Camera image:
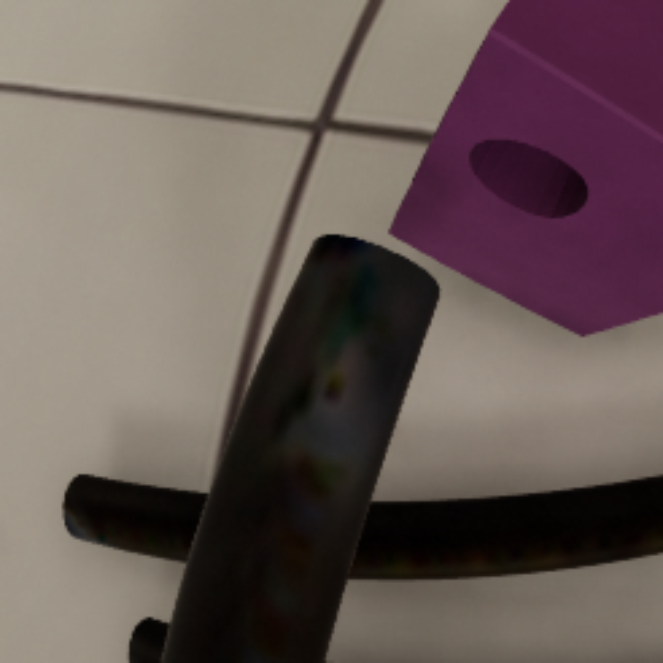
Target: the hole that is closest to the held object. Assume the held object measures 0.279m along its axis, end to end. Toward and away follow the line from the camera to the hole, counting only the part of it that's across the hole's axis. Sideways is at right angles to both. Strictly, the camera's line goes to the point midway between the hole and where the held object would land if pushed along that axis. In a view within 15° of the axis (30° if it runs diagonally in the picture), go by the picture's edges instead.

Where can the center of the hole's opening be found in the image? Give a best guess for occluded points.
[529, 181]
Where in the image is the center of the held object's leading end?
[378, 274]
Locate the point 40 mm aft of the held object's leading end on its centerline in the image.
[268, 579]
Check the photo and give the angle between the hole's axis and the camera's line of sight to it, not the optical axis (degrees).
60.8 deg
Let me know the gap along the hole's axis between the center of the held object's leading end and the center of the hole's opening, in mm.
22 mm
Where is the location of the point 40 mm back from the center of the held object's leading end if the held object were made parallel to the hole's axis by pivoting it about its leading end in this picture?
[245, 558]
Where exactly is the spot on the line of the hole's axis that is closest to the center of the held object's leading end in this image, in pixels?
[465, 320]
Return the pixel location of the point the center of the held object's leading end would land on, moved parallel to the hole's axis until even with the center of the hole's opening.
[454, 138]
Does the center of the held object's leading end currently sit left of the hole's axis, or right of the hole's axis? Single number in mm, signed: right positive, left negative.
-12
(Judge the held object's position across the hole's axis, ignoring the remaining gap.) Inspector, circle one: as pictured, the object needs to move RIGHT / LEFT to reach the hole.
Right
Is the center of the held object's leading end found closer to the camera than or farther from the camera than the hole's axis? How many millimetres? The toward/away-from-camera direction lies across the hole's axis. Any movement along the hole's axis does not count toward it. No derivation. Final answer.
Closer, 1 mm
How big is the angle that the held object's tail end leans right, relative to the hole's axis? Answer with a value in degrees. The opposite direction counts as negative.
5.2
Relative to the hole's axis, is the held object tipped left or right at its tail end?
Right
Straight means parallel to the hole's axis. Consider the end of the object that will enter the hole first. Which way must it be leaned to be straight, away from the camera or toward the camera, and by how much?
Toward the camera, 6.2°
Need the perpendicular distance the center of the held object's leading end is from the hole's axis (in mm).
13 mm
